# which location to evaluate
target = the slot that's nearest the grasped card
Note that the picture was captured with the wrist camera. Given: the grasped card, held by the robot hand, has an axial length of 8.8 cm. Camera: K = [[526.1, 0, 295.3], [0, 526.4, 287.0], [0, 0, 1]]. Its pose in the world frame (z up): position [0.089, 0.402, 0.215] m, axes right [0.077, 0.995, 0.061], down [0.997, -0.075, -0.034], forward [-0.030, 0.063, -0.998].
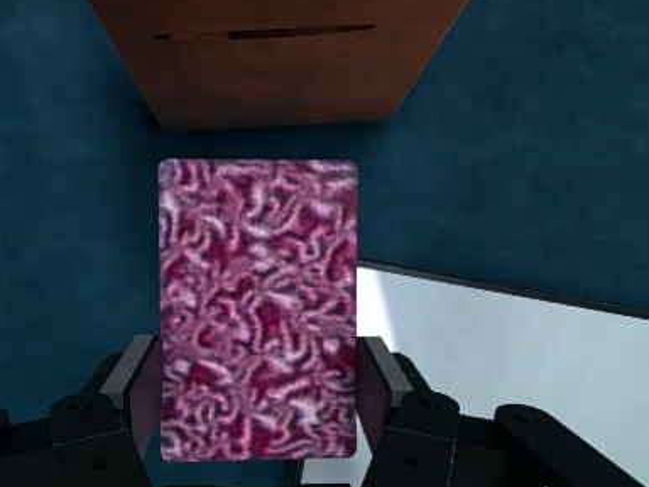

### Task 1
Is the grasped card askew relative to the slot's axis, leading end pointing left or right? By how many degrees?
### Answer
Right, 4°
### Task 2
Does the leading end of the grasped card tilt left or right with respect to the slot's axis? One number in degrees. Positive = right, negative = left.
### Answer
4
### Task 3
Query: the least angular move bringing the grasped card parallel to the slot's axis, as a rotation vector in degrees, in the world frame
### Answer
[0, -4, 4]
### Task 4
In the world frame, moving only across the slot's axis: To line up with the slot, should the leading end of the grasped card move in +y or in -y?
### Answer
+y
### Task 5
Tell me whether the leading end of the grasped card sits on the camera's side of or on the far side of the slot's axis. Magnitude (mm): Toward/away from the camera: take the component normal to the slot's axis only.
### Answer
Far side, 10.4 mm
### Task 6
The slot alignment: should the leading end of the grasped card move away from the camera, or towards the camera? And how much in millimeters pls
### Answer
Towards, 10.4 mm
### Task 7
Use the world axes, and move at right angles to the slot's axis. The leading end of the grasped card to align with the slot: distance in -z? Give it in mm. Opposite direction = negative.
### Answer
-10.5
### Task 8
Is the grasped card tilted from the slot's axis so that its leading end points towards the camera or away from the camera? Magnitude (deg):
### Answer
Towards, 4°
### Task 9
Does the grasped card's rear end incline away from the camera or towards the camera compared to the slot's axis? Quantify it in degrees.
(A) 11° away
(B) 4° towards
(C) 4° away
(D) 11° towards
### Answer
C
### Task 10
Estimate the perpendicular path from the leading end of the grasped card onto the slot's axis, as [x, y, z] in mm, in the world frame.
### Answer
[0.0, 3.9, 10.5]
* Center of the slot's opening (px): (264, 34)
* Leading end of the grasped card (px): (258, 159)
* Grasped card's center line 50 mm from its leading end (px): (259, 332)
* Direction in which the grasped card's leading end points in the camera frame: [0.00, -1.00, -0.03]
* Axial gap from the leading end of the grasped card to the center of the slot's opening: 31.2 mm
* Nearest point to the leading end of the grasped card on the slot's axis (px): (273, 148)
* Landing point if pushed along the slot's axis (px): (250, 53)
